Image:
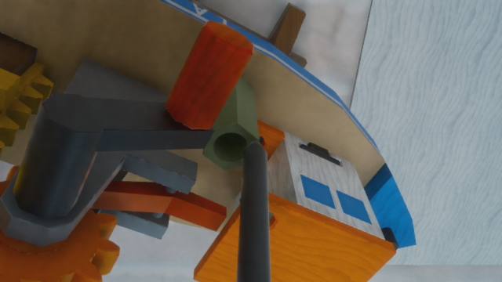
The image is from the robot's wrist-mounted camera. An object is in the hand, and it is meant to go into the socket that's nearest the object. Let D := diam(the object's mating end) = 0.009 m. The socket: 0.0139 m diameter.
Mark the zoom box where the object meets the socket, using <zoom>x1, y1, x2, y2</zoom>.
<zoom>180, 70, 340, 230</zoom>
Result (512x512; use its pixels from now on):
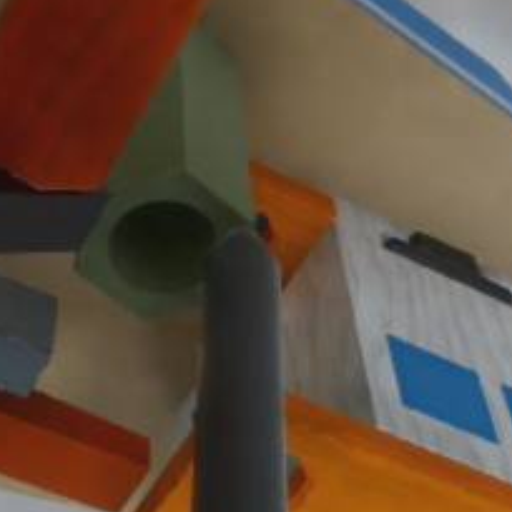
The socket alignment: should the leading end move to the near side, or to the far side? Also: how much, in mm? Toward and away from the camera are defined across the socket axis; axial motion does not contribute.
Far side, 1.6 mm
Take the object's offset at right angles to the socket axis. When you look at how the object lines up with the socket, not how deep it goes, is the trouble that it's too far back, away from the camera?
No
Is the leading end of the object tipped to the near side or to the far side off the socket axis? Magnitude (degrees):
Far side, 1 degree
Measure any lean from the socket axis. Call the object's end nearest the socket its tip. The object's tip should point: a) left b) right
a
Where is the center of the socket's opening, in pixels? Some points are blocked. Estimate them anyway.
(163, 248)
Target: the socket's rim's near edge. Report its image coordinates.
(160, 200)
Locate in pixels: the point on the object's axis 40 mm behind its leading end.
(239, 461)
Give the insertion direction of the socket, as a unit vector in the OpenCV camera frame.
[-0.05, -0.54, 0.84]
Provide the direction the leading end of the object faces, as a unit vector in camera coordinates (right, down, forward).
[0.02, -0.53, 0.85]
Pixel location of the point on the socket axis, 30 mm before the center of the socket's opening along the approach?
(165, 405)
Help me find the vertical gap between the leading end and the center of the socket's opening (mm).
1.7 mm
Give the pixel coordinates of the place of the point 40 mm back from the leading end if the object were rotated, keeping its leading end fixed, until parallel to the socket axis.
(264, 464)
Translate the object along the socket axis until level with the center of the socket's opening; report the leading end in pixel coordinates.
(241, 233)
